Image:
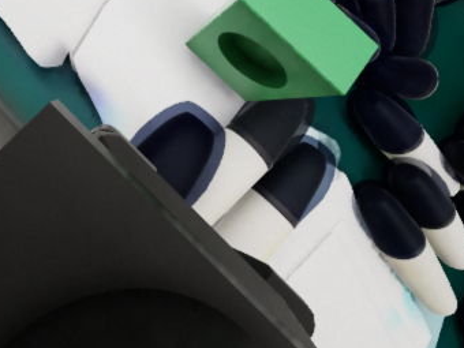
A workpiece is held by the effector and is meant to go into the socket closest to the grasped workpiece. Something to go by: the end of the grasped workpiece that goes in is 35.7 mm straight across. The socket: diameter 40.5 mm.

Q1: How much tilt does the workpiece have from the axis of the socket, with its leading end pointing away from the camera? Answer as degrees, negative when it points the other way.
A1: 1
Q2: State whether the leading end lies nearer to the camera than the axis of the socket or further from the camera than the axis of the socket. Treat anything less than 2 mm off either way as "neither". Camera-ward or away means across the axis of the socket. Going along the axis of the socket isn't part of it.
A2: Further
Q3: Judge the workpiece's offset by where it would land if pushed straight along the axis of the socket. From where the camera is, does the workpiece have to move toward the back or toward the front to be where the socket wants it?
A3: front
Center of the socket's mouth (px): [250, 61]
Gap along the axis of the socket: 35 mm
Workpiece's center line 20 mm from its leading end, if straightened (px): [181, 147]
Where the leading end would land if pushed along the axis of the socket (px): [247, 66]
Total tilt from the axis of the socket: 1°
